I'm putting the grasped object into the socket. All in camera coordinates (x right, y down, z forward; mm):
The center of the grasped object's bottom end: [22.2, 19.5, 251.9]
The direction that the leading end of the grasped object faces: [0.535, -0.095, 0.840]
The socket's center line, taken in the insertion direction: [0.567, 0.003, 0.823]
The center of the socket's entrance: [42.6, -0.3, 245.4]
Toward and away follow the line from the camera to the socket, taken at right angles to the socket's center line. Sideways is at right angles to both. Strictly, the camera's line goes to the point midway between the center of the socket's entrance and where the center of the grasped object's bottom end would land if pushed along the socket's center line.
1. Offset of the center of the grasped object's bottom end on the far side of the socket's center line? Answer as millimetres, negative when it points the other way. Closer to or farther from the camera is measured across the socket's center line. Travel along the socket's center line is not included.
21.9

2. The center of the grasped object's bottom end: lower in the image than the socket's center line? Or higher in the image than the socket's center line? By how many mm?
18.3 mm lower

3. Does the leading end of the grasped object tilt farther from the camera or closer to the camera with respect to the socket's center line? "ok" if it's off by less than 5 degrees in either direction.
ok

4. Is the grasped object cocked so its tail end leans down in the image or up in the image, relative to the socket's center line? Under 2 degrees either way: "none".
Down
